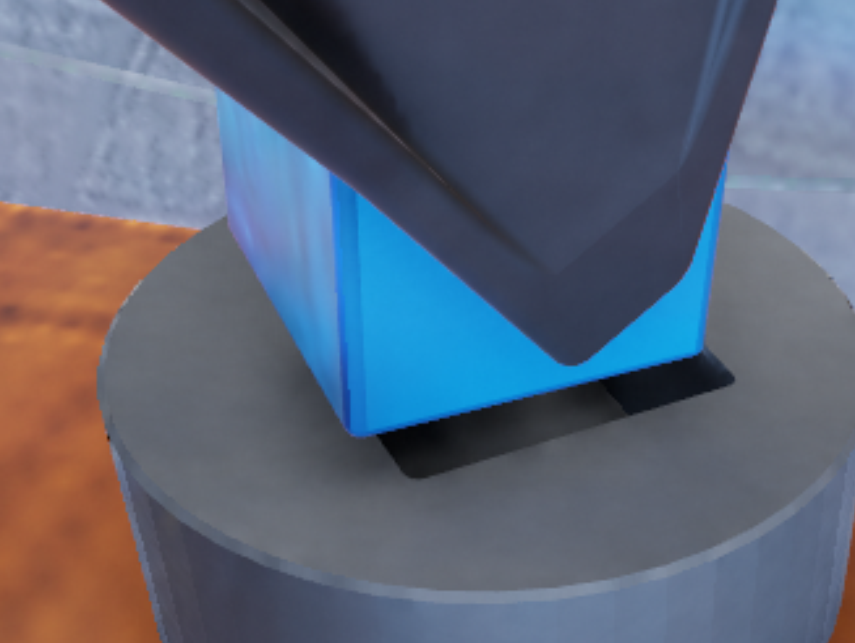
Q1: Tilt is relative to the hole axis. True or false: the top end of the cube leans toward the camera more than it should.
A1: True
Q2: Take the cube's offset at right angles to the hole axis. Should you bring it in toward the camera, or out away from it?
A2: Out away from it
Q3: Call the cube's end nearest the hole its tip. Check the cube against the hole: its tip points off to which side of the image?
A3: Left
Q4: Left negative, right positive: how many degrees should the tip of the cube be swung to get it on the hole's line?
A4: 3°
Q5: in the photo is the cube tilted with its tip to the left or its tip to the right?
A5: left
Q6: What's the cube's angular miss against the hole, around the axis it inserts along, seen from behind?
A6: 2 degrees clockwise
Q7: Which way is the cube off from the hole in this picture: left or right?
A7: left
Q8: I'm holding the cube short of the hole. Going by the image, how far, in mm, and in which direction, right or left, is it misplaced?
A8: 3.2 mm, left
